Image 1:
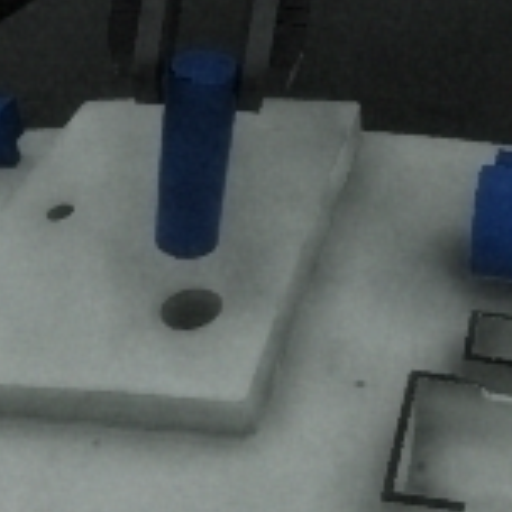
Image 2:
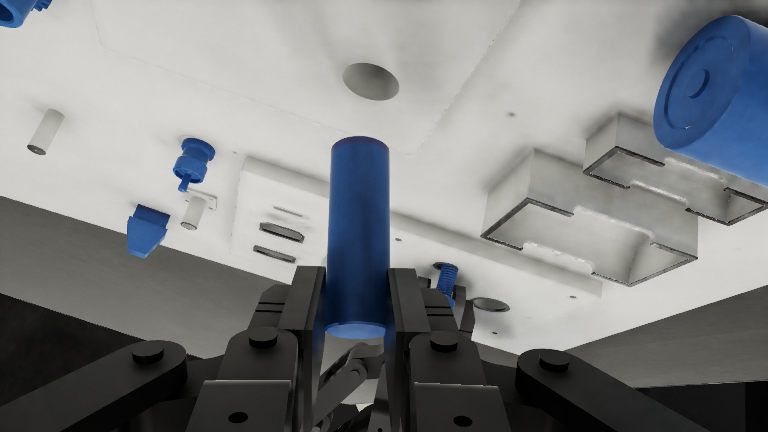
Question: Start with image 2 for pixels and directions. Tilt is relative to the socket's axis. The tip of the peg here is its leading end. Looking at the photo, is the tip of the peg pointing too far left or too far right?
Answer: It's pointing too far left.
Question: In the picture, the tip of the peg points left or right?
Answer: left
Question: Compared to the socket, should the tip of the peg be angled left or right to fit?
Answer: Right.
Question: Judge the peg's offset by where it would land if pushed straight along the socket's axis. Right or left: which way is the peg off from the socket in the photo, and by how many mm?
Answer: Right, 2.5 mm
